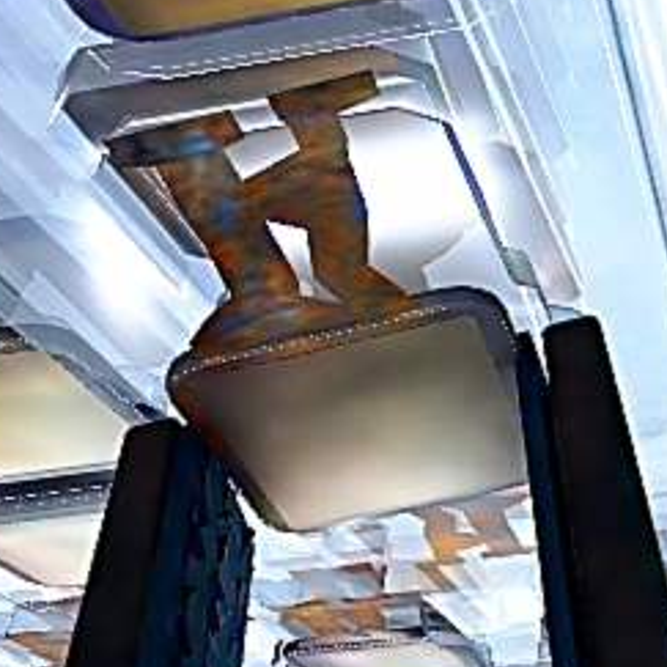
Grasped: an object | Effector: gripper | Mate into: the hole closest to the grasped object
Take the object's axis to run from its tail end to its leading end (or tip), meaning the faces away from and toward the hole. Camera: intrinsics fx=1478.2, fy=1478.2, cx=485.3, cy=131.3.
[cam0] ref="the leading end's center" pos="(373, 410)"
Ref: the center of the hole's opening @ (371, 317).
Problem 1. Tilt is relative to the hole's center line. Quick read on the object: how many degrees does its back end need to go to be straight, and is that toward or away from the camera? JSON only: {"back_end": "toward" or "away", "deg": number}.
{"back_end": "away", "deg": 9}
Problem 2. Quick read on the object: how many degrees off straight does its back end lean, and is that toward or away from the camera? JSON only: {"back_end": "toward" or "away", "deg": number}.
{"back_end": "toward", "deg": 9}
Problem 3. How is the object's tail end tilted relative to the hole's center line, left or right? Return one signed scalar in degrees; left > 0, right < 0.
-4
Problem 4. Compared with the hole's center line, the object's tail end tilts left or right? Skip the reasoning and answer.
Right
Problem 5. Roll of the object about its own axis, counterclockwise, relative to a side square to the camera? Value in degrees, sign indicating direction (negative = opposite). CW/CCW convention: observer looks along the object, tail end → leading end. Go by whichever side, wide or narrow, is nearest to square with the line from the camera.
13
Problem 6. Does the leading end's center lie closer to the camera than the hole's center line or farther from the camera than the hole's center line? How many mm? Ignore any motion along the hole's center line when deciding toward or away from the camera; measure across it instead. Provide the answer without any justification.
Farther, 5 mm
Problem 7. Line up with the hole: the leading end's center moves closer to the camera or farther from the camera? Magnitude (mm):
Closer, 5 mm
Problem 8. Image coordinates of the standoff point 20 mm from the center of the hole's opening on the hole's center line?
(374, 502)
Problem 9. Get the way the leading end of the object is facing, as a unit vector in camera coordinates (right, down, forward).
[-0.13, -0.74, 0.66]
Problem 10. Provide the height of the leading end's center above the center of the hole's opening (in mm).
8 mm
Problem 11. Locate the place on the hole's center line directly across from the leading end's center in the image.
(372, 392)
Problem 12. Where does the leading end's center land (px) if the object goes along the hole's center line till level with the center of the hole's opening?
(372, 336)
